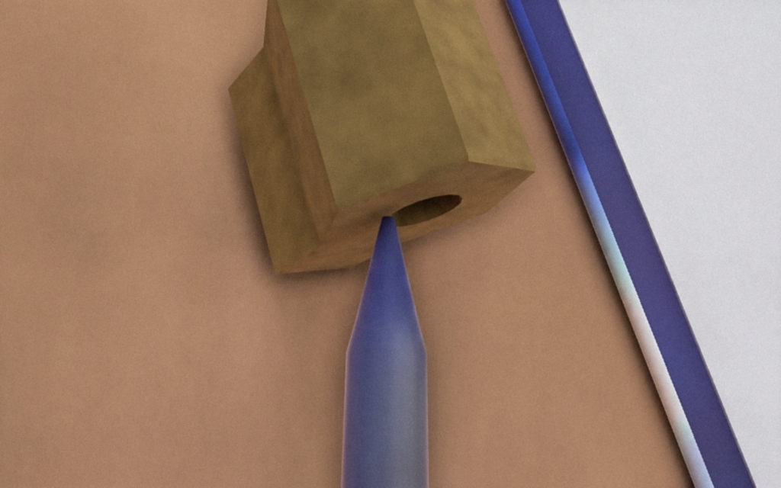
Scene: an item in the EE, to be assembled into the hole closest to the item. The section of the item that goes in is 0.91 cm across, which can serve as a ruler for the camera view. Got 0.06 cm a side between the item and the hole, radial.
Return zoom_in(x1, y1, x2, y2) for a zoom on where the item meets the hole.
zoom_in(230, 68, 650, 488)
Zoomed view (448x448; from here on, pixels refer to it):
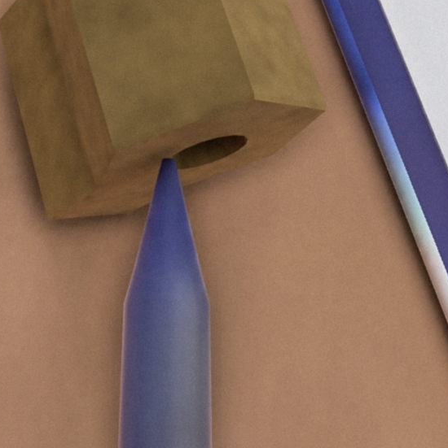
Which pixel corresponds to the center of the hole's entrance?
(206, 153)
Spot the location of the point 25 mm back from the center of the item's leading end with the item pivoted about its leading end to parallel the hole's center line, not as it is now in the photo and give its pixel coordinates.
(238, 384)
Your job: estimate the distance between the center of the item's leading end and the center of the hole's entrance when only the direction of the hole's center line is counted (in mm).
0.9 mm
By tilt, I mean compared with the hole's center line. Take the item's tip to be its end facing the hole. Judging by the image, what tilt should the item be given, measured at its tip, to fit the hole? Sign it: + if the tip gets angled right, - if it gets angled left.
-17°
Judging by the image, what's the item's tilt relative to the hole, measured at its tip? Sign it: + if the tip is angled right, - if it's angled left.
17°
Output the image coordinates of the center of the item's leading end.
(168, 159)
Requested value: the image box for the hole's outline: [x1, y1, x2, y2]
[165, 135, 247, 169]
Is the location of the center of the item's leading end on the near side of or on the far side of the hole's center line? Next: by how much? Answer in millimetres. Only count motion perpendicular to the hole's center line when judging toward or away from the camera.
near side, 5.7 mm
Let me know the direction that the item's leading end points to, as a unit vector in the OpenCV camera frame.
[0.01, -0.98, 0.20]
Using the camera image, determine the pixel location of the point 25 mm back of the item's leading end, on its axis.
(165, 394)
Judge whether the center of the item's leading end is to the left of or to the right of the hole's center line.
left
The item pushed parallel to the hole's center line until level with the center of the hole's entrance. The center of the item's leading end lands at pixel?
(166, 152)
